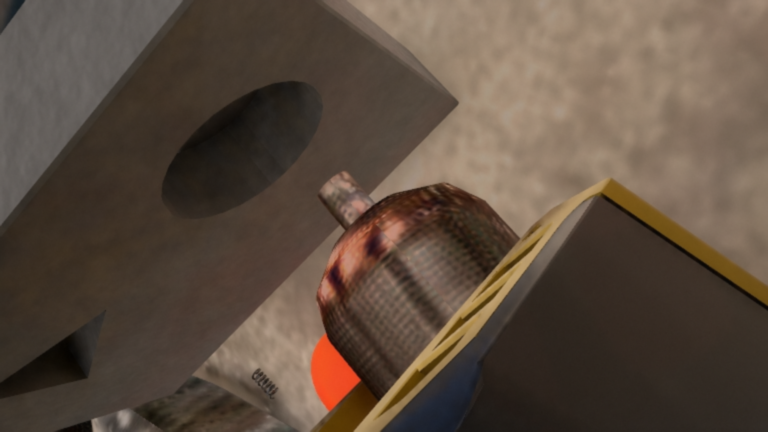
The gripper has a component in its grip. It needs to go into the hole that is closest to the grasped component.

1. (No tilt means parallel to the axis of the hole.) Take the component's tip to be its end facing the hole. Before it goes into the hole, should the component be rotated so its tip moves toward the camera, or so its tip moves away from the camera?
It should be rotated so its tip moves away from the camera.
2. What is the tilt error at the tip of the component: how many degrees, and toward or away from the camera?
4° toward the camera
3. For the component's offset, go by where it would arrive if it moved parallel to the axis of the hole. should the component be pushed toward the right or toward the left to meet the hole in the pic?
toward the left
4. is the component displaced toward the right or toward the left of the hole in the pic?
toward the right
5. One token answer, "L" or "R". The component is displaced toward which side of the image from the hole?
R
